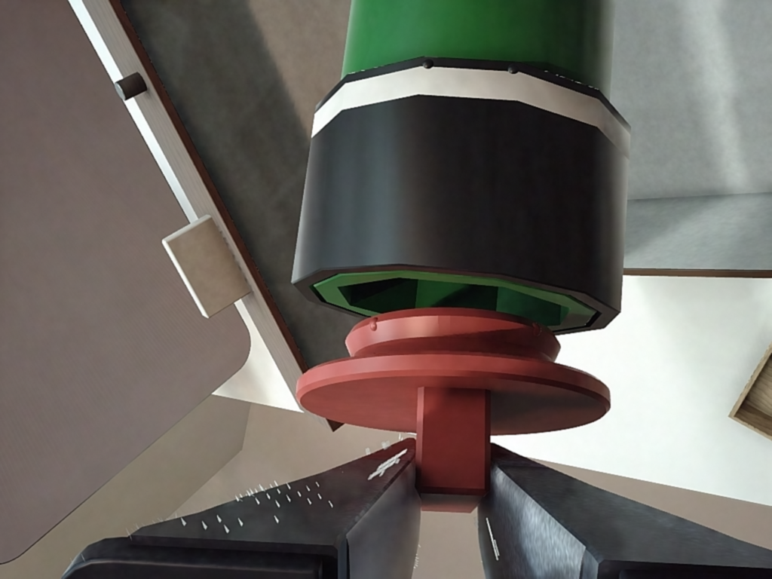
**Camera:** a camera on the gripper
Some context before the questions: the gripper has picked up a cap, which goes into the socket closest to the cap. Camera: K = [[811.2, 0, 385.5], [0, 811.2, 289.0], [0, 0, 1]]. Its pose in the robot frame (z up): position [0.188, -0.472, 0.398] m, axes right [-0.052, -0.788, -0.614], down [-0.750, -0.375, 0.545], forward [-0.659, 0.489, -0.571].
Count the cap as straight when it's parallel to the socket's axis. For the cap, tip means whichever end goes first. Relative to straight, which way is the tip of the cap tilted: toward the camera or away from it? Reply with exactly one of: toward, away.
away

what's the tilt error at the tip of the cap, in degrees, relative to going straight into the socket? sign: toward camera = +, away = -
-7°

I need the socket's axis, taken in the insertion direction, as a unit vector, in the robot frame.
[0.59, 0.38, -0.71]

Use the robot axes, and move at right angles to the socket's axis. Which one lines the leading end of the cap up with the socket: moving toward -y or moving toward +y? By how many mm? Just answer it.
-y, 0.4 mm

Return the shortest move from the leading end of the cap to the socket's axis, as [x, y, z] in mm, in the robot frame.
[2.0, -0.4, 1.5]

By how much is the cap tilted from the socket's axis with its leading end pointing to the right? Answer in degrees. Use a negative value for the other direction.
-4

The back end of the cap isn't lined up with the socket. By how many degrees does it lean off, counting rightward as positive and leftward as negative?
+4°

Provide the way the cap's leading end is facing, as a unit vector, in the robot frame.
[0.49, 0.48, -0.73]
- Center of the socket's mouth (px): (452, 307)
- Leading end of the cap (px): (452, 338)
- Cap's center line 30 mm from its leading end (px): (448, 498)
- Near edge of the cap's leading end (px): (454, 305)
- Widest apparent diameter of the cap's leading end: 211 px
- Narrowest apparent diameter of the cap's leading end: 59 px
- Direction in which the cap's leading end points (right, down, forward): [0.05, -0.94, 0.33]
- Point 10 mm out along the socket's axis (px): (447, 358)
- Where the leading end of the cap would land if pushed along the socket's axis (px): (454, 309)
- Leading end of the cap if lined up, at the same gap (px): (449, 336)
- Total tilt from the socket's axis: 8 degrees
